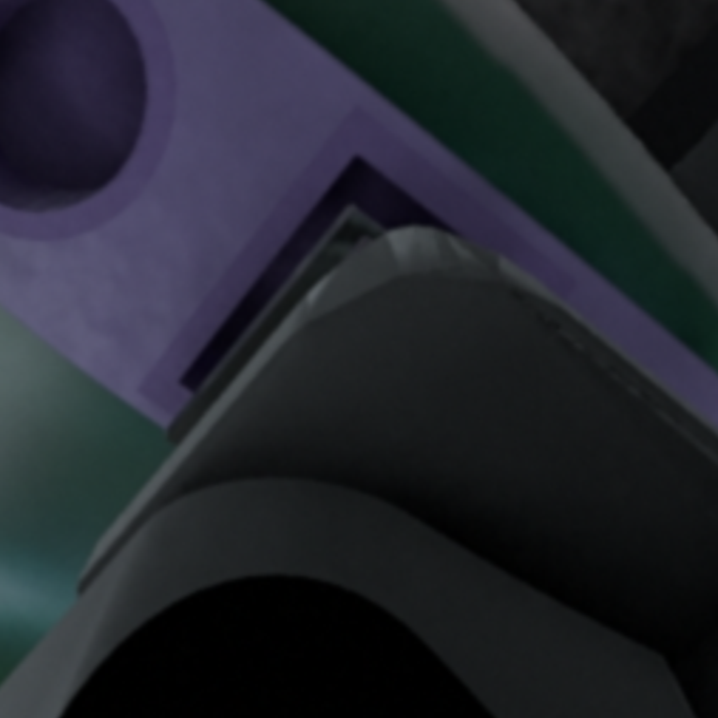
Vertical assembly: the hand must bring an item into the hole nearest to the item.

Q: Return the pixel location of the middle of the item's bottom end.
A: (347, 385)
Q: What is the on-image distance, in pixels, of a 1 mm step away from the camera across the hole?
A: 5.1
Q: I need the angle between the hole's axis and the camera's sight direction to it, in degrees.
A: 22
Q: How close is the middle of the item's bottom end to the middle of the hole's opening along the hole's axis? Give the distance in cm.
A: 0.80 cm
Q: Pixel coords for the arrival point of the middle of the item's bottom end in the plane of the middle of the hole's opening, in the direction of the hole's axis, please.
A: (344, 367)
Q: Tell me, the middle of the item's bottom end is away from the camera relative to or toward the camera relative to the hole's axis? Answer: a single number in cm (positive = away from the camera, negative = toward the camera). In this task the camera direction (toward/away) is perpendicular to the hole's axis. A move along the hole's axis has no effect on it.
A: 0.46
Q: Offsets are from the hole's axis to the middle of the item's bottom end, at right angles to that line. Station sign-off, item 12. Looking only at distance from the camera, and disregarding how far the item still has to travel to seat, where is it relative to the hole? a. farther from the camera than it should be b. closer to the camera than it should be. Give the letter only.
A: a
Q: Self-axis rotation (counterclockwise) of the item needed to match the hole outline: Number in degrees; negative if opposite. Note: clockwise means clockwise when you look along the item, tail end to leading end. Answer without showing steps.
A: 1
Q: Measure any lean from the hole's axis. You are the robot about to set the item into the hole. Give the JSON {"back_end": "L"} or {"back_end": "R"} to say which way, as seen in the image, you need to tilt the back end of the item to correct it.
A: {"back_end": "L"}
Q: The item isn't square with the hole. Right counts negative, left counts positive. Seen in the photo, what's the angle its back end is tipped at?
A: -3°
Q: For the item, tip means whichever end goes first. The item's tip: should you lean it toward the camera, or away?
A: away
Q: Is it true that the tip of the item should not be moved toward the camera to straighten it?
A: Yes
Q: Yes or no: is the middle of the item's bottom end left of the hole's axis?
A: Yes
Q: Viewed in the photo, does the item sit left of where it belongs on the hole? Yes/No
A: Yes
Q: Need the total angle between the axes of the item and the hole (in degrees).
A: 8
